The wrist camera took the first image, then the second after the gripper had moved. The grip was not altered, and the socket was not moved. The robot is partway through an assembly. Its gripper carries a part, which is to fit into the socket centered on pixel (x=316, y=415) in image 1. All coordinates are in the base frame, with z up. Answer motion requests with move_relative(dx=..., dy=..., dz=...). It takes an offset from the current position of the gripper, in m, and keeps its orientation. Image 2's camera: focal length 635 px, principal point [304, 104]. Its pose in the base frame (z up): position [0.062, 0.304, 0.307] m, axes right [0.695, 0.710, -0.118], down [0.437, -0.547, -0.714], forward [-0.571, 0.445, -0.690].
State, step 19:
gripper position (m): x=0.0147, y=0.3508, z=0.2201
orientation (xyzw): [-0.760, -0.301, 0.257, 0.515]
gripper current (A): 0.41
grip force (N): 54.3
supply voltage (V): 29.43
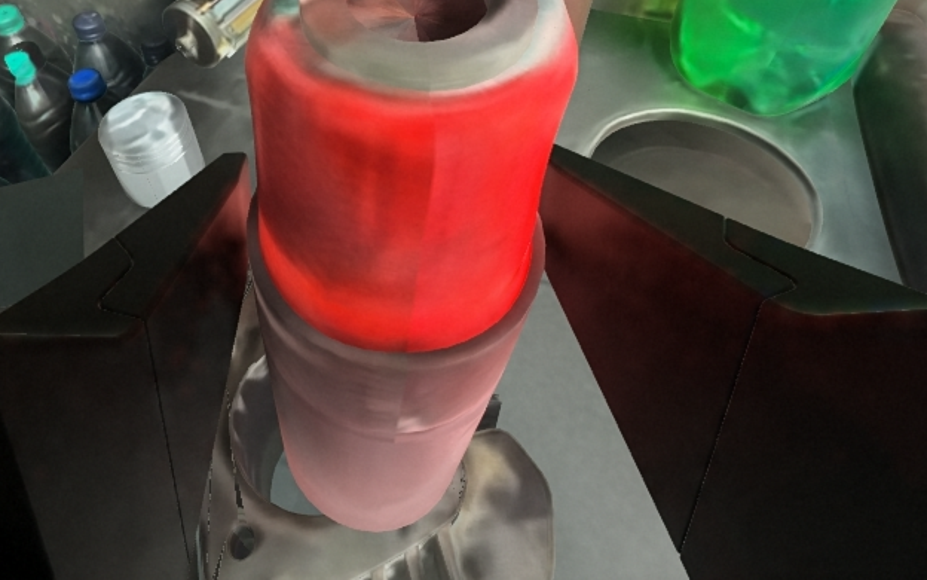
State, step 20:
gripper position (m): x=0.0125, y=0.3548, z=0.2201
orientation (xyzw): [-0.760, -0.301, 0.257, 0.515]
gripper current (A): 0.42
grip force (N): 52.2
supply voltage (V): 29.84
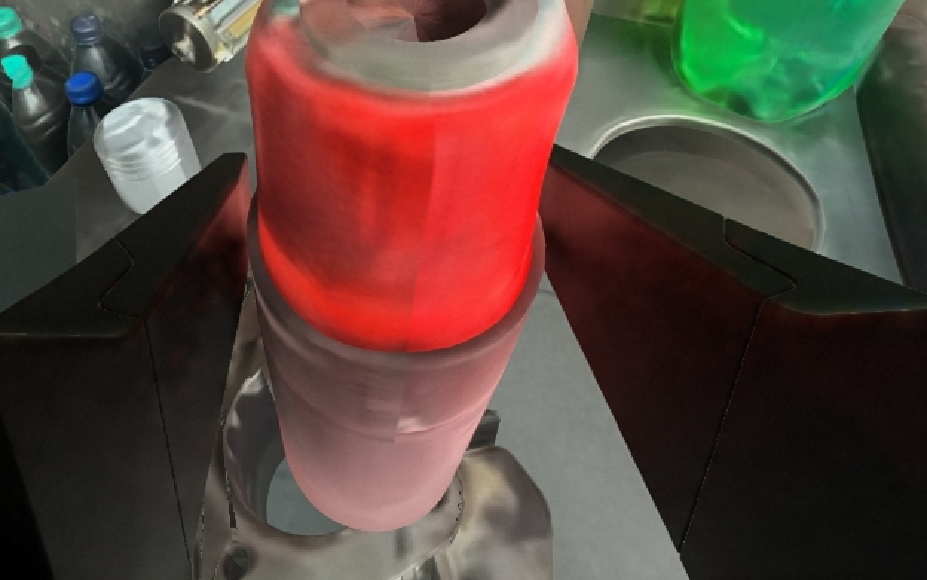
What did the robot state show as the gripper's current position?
x=0.0125, y=0.3548, z=0.2201
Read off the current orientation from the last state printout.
[-0.760, -0.301, 0.257, 0.515]
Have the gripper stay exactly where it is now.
move_relative(dx=0.0000, dy=0.0000, dz=0.0000)
